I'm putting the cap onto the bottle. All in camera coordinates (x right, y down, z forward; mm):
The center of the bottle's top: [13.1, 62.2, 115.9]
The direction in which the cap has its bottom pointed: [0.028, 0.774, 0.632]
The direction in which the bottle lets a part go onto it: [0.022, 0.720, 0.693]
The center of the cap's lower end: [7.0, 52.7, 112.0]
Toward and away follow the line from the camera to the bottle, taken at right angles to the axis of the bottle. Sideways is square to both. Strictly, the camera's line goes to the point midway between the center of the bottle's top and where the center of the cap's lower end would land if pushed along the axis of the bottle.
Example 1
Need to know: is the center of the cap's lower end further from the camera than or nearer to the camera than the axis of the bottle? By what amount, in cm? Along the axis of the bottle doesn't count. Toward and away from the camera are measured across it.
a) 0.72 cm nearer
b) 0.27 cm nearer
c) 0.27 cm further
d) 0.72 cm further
c
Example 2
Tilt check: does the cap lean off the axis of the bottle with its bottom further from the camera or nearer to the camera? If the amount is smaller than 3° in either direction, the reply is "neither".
nearer
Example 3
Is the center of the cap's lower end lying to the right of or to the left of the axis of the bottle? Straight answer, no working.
left
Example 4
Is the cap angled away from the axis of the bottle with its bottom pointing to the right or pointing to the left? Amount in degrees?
right, 1.1°
